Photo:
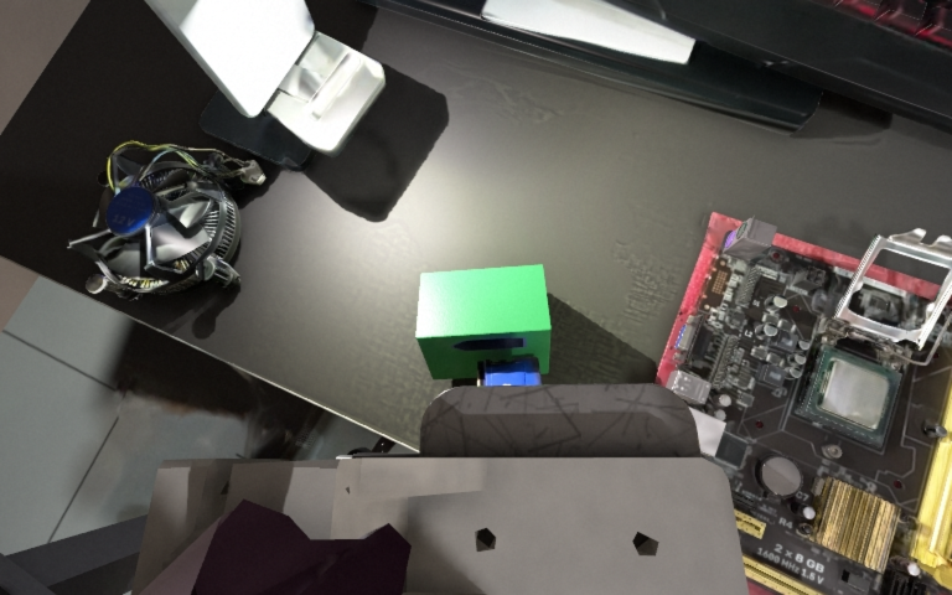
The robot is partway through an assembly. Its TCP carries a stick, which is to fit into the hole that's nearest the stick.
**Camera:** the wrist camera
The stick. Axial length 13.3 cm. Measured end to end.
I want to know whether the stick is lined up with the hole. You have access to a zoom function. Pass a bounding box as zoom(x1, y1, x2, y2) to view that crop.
zoom(360, 270, 560, 470)
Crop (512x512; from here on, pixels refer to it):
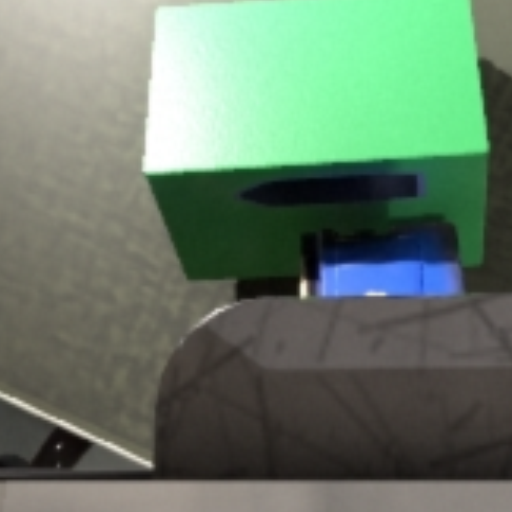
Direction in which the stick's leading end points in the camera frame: [0.01, -0.63, 0.78]

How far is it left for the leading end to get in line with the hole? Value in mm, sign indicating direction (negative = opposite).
+9.9

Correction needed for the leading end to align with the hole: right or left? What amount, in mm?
Left, 9.9 mm
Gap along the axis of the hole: 3.1 mm

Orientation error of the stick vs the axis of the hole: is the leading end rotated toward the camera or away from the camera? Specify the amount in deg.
Away, 14°

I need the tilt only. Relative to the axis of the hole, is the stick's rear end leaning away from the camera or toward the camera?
Toward

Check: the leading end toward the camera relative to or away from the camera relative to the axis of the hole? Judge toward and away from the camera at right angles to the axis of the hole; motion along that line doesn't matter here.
Away
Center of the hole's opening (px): [328, 190]
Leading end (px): [377, 231]
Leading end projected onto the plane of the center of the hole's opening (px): [376, 218]
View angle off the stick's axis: 47°
